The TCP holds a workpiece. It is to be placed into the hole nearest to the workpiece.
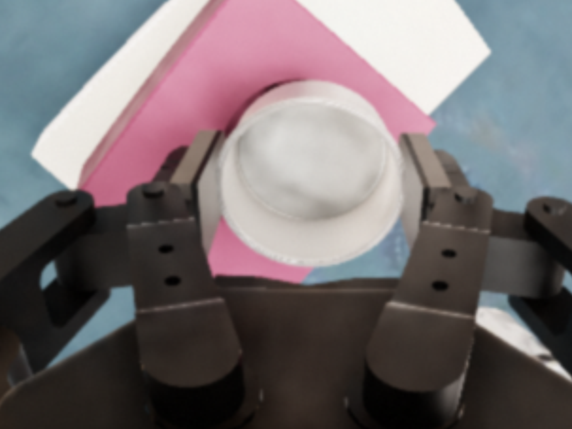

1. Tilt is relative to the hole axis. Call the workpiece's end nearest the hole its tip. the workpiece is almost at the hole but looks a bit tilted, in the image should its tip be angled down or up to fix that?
its tip should be angled down.
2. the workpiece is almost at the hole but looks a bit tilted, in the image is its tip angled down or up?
its tip is angled up.
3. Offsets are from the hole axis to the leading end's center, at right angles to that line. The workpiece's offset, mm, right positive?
1.0 mm
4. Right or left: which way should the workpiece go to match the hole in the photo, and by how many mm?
Left, 1.0 mm
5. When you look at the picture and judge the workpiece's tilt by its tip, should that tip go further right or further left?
The tip should go further left.
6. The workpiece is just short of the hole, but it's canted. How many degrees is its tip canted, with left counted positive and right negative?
-15.7°
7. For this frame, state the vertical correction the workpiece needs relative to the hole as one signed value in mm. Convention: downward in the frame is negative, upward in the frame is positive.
-5.4 mm
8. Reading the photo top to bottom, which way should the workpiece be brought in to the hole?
Toward the bottom
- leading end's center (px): x=311, y=154
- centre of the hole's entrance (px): x=296, y=153
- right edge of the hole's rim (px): x=367, y=144
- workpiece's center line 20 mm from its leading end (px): x=310, y=187
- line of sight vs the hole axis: 25.9°
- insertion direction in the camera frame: [-0.29, -0.26, 0.92]
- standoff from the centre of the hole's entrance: 15.0 mm
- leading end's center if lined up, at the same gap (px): x=308, y=171
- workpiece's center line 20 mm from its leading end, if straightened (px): x=331, y=182
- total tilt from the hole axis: 15.9°
